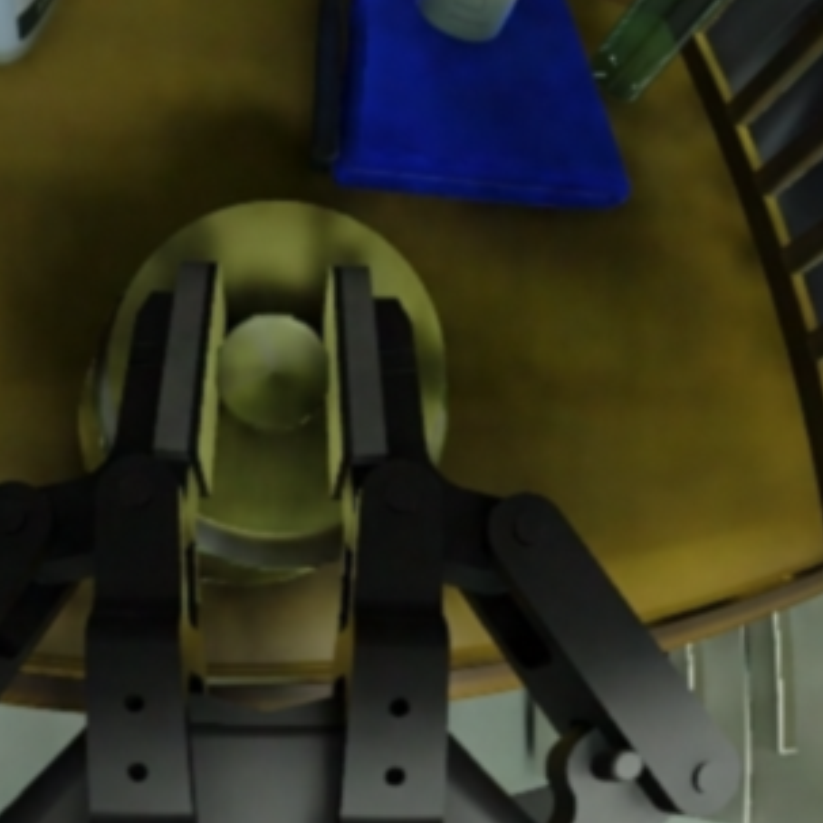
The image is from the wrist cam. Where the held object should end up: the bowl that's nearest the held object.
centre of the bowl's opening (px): [275, 386]
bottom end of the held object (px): [276, 368]
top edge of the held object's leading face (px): [279, 200]
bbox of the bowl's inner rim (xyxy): [103, 235, 432, 555]
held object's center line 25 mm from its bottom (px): [272, 371]
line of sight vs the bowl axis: 20 degrees
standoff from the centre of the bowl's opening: 18.2 mm
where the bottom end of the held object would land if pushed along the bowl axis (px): [260, 390]
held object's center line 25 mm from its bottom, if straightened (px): [302, 327]
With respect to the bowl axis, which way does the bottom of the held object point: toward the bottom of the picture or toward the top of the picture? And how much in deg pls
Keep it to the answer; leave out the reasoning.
up, 20 degrees
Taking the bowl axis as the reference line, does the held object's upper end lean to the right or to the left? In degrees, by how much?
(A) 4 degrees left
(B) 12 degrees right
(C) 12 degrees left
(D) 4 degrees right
C
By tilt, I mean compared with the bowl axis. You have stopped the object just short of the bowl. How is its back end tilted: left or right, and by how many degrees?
Left, 12°
